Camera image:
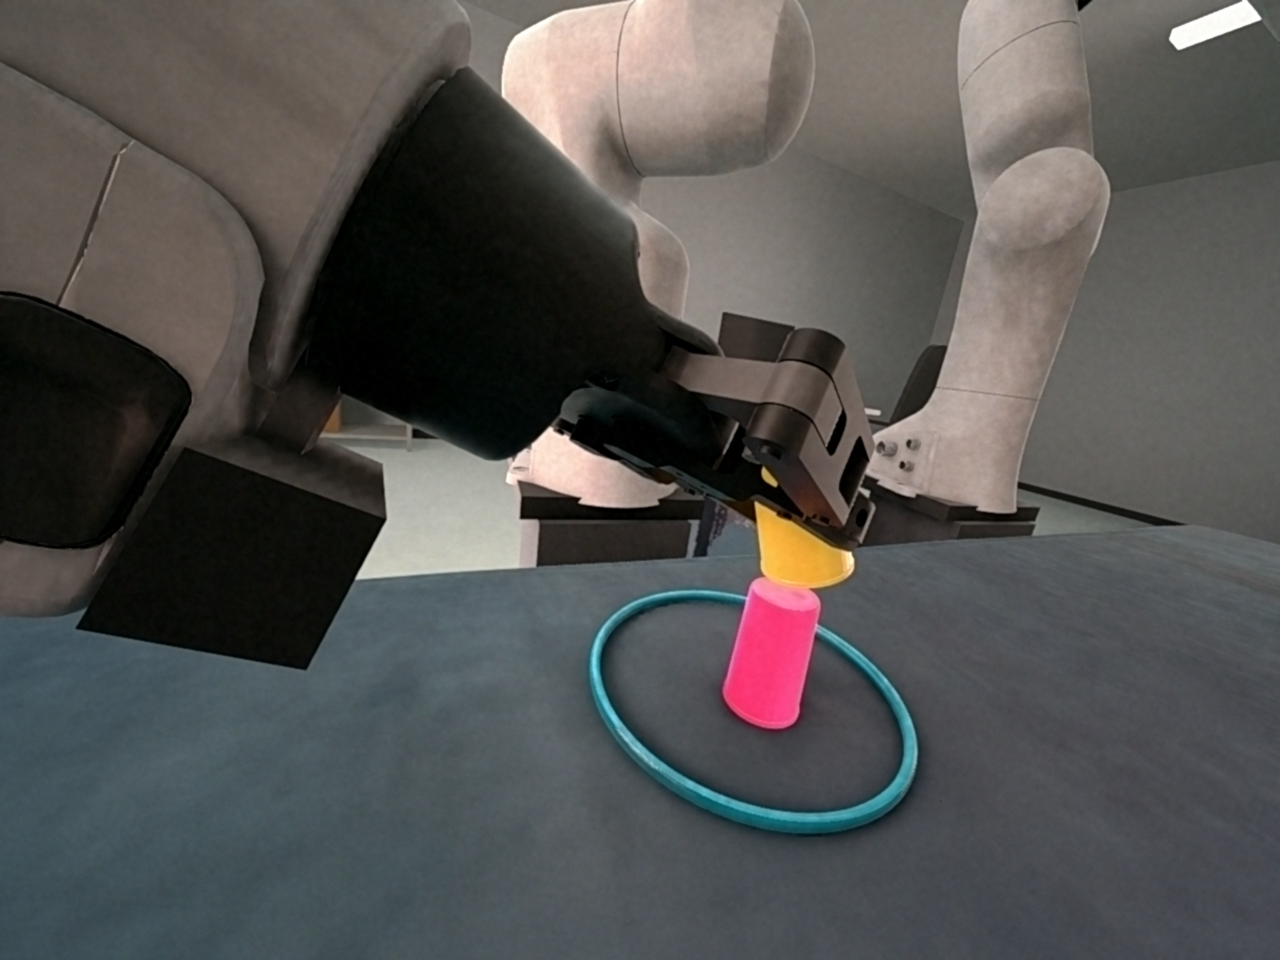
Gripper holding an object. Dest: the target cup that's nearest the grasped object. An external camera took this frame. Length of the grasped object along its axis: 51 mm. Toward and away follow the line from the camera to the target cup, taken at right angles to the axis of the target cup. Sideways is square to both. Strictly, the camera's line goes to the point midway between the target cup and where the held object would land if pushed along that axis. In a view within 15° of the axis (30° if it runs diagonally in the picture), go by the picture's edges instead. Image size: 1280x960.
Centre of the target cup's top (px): [785, 591]
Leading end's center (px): [805, 564]
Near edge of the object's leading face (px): [803, 588]
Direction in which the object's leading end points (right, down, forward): [0.20, 0.94, 0.28]
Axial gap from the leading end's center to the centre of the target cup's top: 9.7 mm
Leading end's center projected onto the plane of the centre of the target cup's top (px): [800, 584]
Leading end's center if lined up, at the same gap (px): [790, 570]
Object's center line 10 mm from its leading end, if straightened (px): [811, 543]

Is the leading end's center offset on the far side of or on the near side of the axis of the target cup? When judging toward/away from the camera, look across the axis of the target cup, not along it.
Far side

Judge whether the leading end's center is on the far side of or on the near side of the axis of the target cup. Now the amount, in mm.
10.6 mm to the far side

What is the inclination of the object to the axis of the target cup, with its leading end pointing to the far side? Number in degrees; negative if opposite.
9.4

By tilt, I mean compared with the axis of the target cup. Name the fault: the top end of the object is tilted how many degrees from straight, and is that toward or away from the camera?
9.4 degrees toward the camera

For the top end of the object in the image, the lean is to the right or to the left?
left

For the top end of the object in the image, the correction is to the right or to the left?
right
